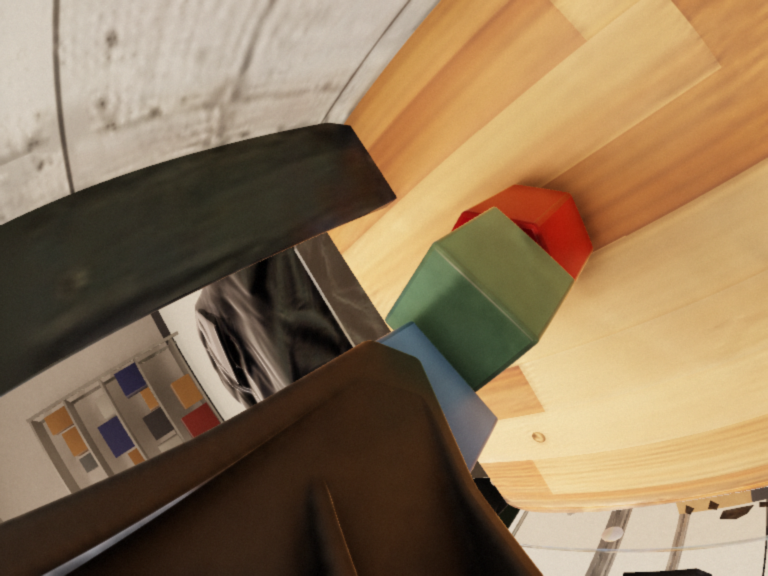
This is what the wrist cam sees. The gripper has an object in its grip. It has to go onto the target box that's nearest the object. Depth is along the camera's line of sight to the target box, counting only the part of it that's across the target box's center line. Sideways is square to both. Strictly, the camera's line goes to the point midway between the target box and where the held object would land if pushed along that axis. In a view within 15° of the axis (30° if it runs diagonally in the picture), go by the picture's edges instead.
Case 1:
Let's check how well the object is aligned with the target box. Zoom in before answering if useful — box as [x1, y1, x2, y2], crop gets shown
[310, 160, 700, 550]
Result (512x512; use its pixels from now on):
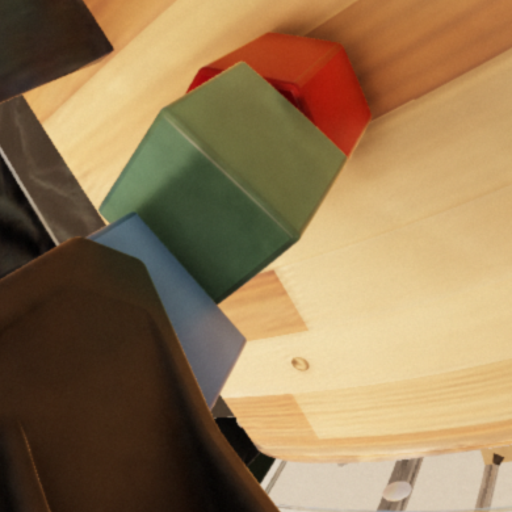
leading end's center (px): (140, 316)
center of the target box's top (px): (184, 224)
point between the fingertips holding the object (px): (40, 314)
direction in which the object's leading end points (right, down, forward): [0.49, -0.17, 0.86]
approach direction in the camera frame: [0.64, -0.42, 0.65]
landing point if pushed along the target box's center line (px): (160, 296)
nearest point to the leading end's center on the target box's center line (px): (161, 245)
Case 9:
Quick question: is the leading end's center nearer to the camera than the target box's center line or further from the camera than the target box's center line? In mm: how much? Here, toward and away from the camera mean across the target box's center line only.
further, 18 mm
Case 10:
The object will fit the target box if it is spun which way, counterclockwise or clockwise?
counterclockwise
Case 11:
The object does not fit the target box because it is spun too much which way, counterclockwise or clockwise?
clockwise
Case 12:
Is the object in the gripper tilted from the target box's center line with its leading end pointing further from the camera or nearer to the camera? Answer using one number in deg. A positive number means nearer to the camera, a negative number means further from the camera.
-21
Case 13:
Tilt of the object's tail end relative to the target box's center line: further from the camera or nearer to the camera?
nearer
